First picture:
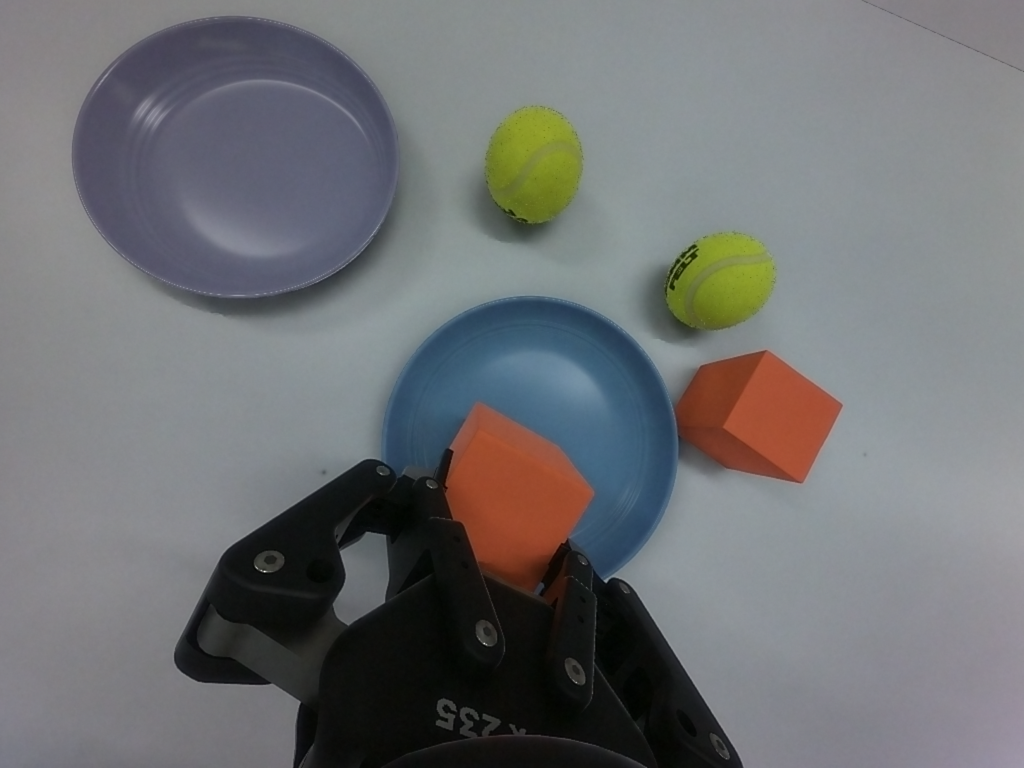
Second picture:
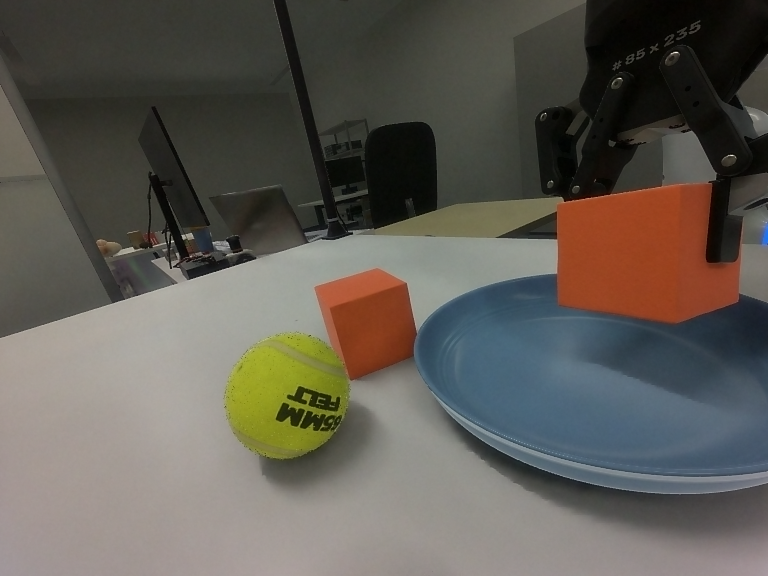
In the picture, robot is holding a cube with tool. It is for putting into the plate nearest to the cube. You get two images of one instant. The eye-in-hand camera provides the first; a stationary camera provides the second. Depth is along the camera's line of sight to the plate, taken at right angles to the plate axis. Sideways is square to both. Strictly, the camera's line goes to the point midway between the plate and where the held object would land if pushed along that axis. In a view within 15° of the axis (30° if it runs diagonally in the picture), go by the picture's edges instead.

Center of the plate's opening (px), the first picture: (537, 441)
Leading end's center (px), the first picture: (493, 467)
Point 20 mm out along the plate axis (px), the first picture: (542, 444)
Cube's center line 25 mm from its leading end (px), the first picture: (496, 484)
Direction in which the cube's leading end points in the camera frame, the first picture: [-0.12, -0.12, 0.99]
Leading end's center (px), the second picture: (641, 304)
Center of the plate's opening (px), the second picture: (579, 328)
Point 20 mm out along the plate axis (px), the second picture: (579, 297)
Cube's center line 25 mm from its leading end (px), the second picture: (641, 260)
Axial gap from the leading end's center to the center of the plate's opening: 11 mm
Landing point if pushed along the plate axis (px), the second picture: (640, 321)
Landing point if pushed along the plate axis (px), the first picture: (492, 464)
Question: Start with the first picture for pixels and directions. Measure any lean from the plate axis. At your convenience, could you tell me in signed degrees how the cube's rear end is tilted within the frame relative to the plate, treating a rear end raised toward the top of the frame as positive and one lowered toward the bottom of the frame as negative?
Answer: -12°
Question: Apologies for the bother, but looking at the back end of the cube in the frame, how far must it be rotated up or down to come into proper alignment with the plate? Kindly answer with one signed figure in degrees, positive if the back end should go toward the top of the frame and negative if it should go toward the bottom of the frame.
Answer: +12°
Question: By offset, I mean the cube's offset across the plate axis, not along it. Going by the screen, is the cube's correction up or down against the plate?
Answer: The correction is up on the screen.
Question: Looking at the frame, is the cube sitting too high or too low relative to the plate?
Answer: Too low
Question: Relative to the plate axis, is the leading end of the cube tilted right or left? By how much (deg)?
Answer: 1° left
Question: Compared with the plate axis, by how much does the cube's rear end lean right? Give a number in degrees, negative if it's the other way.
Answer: 1
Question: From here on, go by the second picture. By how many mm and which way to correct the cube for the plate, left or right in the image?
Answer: 29 mm left
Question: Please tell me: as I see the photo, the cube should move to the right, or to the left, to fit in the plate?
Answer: To the left
